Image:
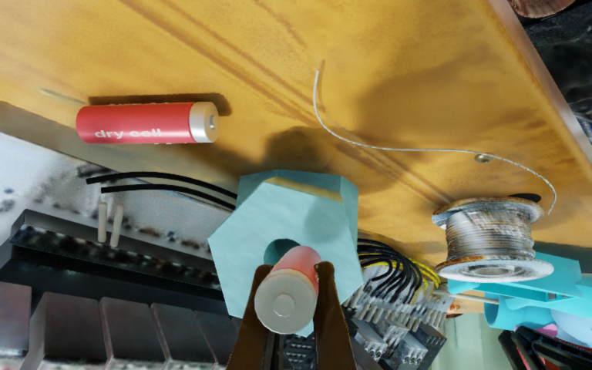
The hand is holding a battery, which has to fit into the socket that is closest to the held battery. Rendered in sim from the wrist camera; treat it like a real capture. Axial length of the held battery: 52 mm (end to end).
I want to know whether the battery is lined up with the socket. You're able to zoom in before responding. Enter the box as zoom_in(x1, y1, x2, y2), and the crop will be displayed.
zoom_in(230, 210, 390, 370)
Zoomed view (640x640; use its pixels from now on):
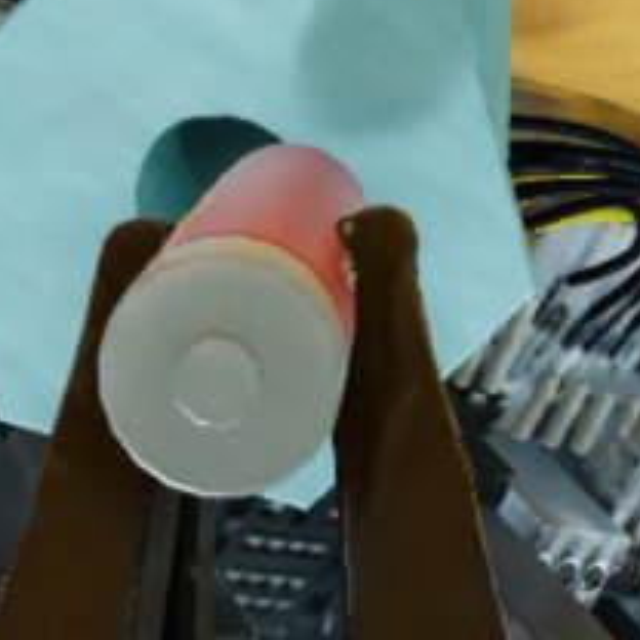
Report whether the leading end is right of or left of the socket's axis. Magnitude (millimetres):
right, 6.8 mm
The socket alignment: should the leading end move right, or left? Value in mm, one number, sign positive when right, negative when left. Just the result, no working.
-6.8
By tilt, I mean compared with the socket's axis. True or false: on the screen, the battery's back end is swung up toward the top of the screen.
True
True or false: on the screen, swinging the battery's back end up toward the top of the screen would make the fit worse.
True
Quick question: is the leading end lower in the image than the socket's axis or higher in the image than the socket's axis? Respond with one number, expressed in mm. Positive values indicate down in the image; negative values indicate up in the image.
0.5
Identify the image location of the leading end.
[291, 222]
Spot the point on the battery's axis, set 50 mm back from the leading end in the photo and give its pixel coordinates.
[219, 374]
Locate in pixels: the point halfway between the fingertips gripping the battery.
[266, 236]
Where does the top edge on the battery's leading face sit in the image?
[291, 140]
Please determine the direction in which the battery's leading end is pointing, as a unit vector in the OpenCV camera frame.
[0.10, 0.02, 0.99]
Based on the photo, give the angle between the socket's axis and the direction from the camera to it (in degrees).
15°
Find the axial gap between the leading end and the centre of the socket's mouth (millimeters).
5.5 mm
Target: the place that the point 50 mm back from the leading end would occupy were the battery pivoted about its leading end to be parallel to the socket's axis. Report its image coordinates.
[236, 446]
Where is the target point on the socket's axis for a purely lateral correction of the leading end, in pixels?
[214, 215]
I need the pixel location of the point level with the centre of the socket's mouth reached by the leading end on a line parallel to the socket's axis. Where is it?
[294, 207]
